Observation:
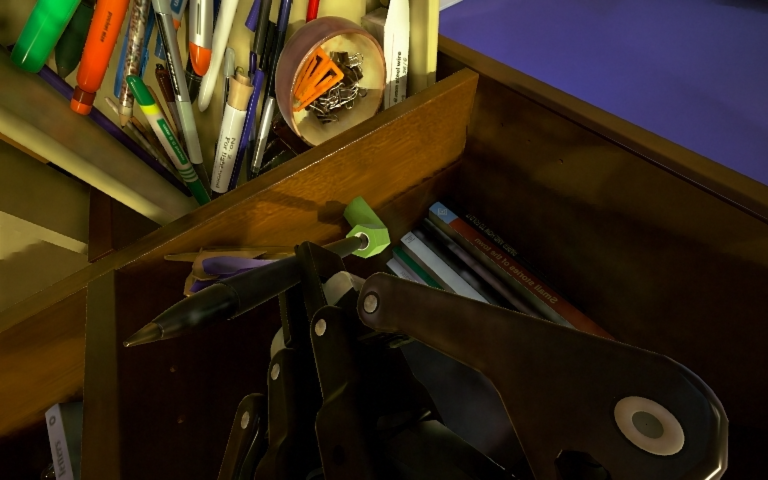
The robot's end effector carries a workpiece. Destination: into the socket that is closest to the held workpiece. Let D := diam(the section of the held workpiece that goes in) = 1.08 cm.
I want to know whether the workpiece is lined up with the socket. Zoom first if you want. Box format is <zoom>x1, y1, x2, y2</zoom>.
<zoom>300, 190, 400, 290</zoom>
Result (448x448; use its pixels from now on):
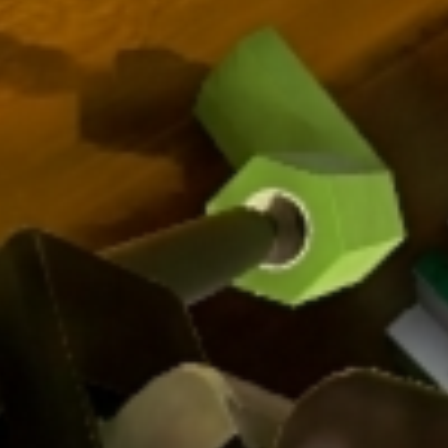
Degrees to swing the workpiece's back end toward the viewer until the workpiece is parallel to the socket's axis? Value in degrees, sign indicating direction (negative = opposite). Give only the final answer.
-3.5
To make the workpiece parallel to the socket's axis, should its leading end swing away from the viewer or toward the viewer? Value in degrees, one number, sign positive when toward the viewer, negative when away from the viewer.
3.5
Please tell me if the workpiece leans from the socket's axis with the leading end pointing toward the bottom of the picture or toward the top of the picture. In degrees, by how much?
4.8 degrees up
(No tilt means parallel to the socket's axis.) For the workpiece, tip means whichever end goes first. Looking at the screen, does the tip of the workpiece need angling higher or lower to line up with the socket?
Lower
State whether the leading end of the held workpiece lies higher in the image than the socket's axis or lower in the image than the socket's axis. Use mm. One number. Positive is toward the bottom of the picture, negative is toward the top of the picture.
-0.5
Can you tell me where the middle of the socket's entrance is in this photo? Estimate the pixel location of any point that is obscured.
[273, 229]
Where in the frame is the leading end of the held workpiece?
[263, 228]
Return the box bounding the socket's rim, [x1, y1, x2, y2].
[239, 193, 307, 266]
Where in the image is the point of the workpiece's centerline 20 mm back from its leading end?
[222, 246]
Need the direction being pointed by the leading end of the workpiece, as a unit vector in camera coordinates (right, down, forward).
[0.21, -0.13, 0.97]
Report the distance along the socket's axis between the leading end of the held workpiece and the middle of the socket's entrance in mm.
8.0 mm
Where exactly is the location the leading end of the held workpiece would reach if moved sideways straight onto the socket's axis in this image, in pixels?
[255, 233]
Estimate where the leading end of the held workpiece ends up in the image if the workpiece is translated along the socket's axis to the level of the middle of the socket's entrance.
[281, 225]
